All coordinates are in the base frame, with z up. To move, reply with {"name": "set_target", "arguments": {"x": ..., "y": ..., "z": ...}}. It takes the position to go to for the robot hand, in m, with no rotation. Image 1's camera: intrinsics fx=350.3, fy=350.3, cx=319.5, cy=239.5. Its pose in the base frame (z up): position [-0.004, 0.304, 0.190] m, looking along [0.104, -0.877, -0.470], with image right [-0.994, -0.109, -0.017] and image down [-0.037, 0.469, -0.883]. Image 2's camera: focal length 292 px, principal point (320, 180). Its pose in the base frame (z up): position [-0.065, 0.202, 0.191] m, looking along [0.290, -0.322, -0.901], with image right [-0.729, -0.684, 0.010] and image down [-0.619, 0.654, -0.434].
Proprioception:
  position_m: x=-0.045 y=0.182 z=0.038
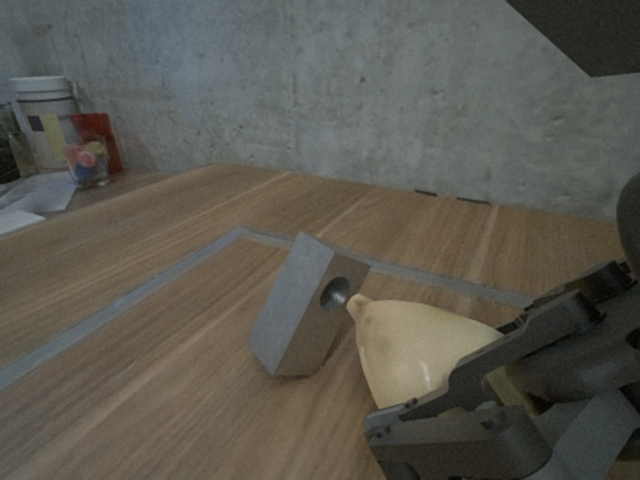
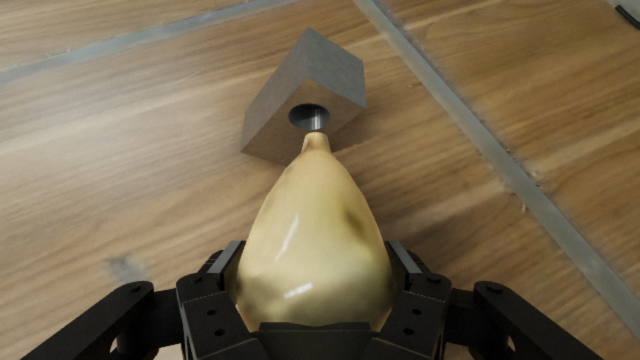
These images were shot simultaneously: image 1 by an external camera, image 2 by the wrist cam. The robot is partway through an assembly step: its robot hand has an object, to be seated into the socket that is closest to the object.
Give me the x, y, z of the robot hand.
x=-0.045 y=0.182 z=0.038
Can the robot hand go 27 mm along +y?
{"name": "set_target", "arguments": {"x": -0.045, "y": 0.209, "z": 0.038}}
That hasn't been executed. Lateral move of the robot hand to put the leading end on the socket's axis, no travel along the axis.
{"name": "set_target", "arguments": {"x": -0.042, "y": 0.185, "z": 0.038}}
